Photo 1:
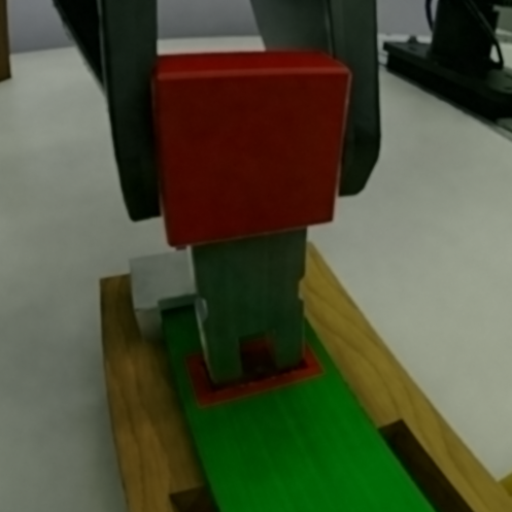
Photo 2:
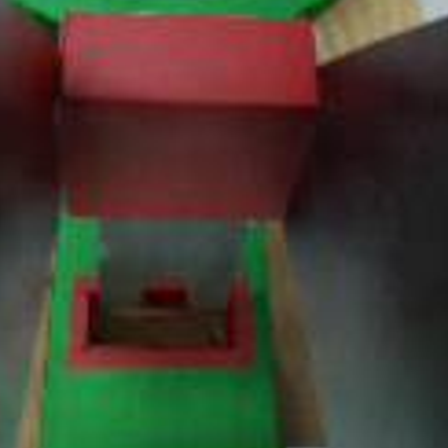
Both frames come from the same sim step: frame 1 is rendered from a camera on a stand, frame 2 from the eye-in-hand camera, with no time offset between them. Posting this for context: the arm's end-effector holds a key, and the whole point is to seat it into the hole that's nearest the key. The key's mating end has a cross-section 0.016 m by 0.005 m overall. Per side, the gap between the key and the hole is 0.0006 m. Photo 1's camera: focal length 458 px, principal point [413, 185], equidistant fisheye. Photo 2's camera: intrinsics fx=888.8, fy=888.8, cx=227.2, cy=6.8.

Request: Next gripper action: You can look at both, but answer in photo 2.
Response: Shift the key 0.24 cm toward the camera. Then push it straight in.
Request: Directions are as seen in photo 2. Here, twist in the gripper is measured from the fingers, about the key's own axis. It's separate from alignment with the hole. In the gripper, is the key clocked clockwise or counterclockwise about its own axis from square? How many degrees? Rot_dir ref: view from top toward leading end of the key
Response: counterclockwise, 1°
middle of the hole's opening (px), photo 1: [252, 366]
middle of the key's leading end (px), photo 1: [255, 373]
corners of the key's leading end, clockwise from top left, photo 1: [213, 375], [291, 356], [297, 370], [218, 390]
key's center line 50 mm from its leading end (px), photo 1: [248, 77]
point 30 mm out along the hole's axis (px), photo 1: [241, 222]
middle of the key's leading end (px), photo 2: [163, 299]
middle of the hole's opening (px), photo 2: [161, 319]
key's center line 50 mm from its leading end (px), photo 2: [190, 69]
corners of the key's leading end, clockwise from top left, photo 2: [107, 285], [219, 286], [220, 312], [105, 311]
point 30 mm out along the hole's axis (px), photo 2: [177, 211]
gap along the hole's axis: 0.08 cm
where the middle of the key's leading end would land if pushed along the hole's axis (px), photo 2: [163, 301]
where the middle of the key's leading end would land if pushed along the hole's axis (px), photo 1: [256, 376]
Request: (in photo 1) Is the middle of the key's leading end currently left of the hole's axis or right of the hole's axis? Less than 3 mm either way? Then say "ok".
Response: ok
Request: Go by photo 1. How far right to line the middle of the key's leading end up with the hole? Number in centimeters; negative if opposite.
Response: -0.03
